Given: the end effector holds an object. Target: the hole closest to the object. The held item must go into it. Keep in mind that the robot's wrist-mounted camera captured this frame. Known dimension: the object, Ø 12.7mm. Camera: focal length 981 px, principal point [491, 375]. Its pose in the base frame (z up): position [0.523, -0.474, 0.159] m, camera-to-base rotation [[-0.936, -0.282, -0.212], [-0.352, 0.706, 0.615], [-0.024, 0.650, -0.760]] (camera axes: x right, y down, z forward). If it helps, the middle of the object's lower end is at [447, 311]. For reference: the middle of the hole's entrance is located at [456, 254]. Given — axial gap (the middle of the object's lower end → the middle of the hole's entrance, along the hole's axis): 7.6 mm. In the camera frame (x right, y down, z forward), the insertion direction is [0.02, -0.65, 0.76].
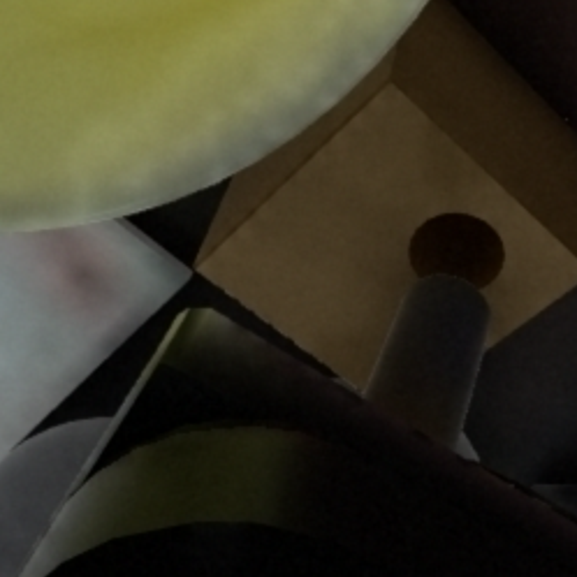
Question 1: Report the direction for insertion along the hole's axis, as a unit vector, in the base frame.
[0.00, 0.00, -1.00]
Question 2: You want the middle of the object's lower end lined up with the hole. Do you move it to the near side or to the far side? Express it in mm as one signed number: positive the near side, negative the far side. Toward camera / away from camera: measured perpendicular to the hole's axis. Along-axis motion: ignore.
4.5
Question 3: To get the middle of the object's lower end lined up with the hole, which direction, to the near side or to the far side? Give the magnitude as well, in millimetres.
4.5 mm to the near side
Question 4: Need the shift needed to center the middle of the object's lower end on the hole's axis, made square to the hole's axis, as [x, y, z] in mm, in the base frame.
[0.6, -4.5, 0.0]
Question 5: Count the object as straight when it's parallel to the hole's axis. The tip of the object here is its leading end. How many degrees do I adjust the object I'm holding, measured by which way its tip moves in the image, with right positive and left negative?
-8°
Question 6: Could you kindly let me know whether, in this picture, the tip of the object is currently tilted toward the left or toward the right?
The tip is tilted toward the right.
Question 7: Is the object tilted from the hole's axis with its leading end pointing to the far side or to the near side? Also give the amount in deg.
1° to the far side
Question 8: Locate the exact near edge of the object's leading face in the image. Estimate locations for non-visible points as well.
[451, 272]
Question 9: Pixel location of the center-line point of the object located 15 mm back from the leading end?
[424, 377]
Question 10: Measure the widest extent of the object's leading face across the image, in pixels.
92
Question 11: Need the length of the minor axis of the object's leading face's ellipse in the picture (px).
74
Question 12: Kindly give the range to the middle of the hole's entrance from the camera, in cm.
14.1 cm
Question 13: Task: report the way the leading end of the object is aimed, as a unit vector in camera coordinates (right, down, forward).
[0.16, -0.61, 0.77]
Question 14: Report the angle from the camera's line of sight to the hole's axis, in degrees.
34
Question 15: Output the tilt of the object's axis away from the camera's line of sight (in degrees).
36
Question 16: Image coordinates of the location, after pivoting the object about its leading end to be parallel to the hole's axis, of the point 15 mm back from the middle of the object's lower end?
[440, 381]
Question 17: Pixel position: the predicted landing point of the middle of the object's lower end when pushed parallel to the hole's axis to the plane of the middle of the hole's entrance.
[450, 279]
